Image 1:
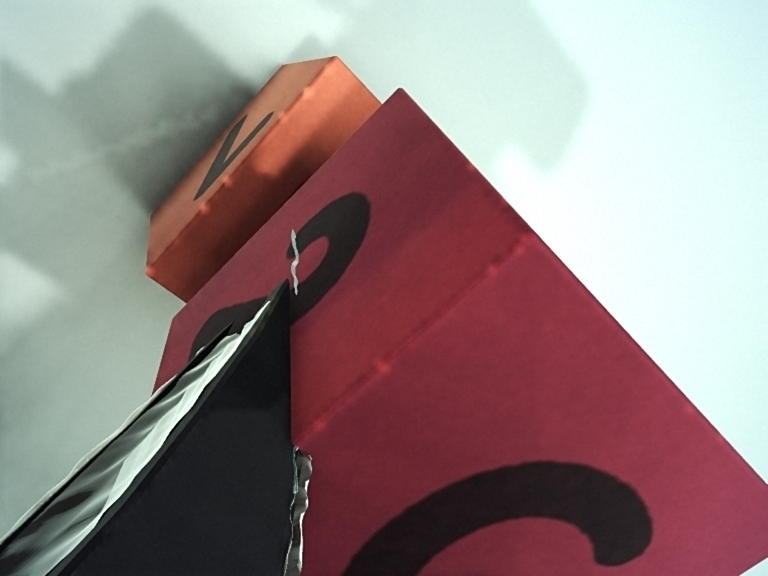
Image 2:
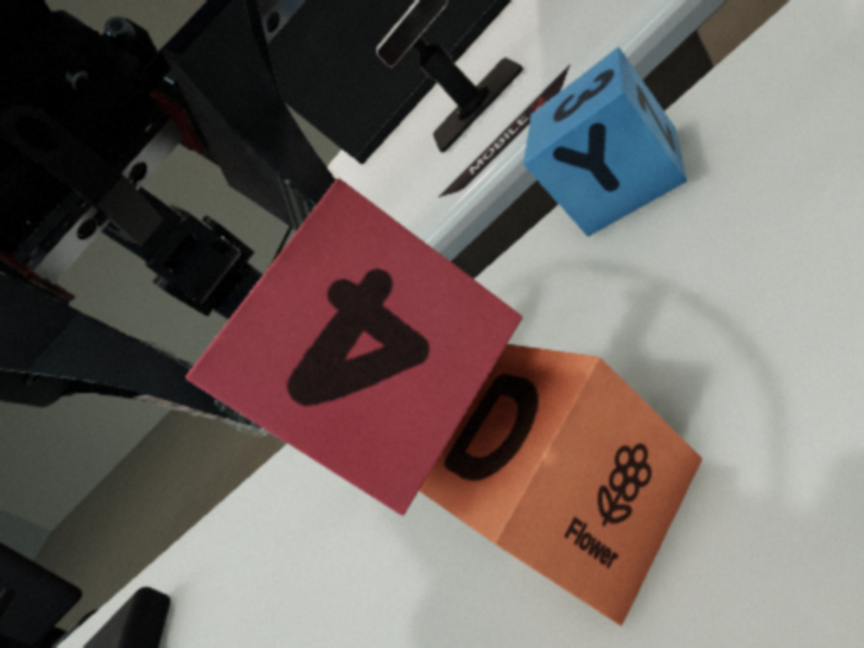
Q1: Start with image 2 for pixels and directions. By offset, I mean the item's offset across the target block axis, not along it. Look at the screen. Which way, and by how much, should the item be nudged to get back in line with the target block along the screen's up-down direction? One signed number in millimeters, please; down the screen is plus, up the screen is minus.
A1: -5.6 mm
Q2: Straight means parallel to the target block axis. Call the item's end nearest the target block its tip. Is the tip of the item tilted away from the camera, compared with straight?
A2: No
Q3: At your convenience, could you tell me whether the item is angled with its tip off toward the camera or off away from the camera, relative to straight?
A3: Toward
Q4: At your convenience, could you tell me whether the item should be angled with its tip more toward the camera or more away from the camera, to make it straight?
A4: Away
